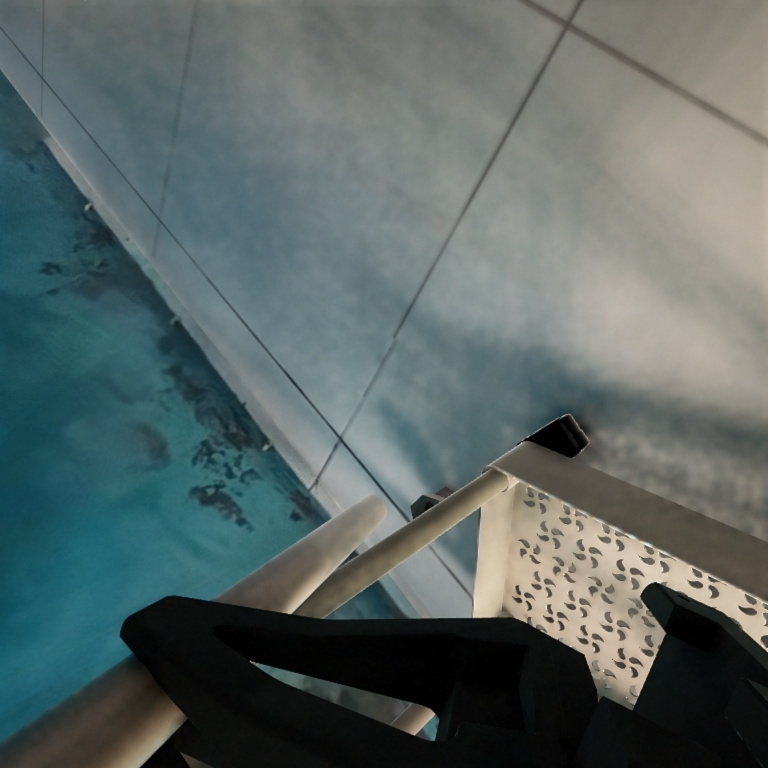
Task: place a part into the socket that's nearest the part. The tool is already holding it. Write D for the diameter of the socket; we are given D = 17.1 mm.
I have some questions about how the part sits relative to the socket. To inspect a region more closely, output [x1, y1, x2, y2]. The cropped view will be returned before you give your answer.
[310, 390, 500, 580]
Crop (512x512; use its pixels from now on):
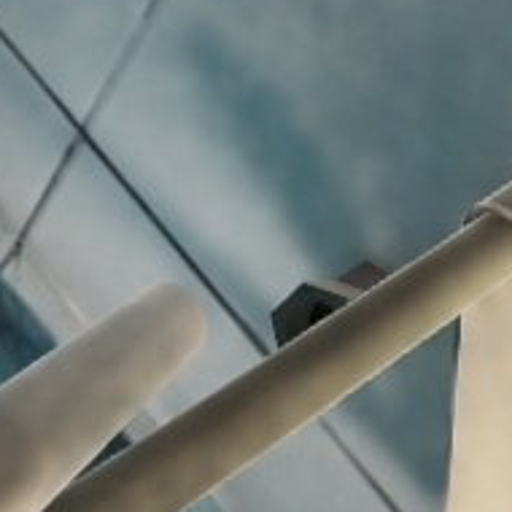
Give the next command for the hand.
Swing the part's back end 5.7 deg left and 8.0 deg up in the image, pivoting on its leading end. Move the part 8.5 mm left and 7.4 mm down in the image. Then slide it straight in.
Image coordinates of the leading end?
(167, 323)
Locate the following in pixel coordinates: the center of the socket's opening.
(312, 328)
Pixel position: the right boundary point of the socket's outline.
(341, 329)
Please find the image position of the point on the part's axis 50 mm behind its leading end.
(97, 381)
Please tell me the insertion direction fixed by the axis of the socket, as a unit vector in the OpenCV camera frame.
[0.30, 0.18, 0.94]
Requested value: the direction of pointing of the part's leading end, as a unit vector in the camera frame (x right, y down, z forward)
[0.20, 0.05, 0.98]
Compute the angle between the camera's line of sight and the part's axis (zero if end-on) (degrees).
16.2 deg
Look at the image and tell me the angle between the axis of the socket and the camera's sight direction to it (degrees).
13.1 deg
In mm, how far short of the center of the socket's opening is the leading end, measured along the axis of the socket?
Unclear when looking along the axis: probably 130 to 175 mm. A side view would help.
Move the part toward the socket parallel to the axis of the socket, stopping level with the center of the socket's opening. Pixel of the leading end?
(340, 303)
